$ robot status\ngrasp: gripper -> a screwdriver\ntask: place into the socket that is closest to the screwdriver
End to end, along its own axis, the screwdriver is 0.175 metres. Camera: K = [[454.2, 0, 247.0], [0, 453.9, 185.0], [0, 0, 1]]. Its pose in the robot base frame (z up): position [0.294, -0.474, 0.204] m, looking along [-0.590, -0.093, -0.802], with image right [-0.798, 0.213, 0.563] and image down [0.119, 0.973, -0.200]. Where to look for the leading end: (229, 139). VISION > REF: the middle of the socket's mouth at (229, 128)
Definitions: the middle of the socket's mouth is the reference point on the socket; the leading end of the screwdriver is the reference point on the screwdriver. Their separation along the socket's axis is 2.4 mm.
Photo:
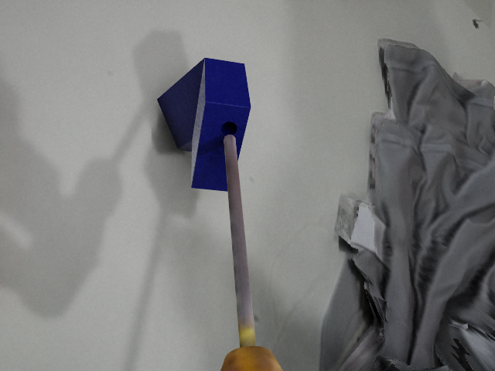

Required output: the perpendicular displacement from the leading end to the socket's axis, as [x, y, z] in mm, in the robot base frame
[0.9, -2.1, 2.3]

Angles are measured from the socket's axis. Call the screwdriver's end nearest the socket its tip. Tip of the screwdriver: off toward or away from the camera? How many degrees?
Toward, 6°

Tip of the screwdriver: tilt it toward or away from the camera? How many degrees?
Away, 6°

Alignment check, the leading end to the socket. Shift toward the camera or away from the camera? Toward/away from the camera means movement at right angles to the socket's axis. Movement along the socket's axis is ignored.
toward

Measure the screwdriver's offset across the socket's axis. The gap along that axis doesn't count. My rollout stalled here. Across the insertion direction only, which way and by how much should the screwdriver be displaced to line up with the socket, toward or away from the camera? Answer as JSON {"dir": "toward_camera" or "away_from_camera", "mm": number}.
{"dir": "toward_camera", "mm": 3.2}

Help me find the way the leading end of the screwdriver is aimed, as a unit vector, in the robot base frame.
[-0.41, -0.80, -0.43]

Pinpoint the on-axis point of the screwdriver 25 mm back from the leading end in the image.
(233, 185)

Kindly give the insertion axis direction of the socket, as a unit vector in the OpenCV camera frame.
[-0.08, -0.67, 0.74]

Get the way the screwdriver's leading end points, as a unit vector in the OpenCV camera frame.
[-0.08, -0.75, 0.66]

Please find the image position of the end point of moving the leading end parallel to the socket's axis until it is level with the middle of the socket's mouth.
(229, 135)
